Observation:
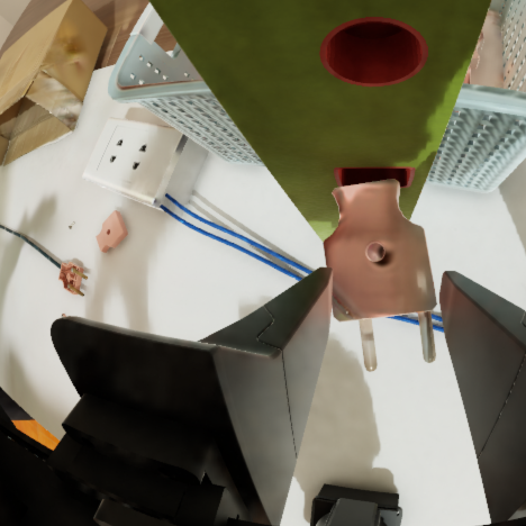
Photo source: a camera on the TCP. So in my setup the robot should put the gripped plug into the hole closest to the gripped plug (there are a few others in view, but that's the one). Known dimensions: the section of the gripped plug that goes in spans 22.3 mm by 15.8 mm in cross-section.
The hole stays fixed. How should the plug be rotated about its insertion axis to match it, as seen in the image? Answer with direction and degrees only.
clockwise 6 degrees

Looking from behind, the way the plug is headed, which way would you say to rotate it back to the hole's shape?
Clockwise.

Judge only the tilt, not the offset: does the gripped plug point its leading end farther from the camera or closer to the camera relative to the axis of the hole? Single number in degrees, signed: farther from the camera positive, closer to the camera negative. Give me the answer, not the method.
0

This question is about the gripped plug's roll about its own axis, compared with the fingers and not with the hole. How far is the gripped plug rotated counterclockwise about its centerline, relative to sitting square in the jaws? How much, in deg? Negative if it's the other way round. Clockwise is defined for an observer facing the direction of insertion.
8

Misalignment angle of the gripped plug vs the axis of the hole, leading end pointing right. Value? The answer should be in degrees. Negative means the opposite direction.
-7
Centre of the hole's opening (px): (374, 178)
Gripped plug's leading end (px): (366, 188)
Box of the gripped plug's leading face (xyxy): [329, 175, 399, 199]
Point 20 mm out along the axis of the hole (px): (374, 236)
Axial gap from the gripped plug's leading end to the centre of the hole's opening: 3.7 mm
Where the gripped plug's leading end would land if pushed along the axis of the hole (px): (366, 178)
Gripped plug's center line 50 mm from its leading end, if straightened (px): (366, 341)
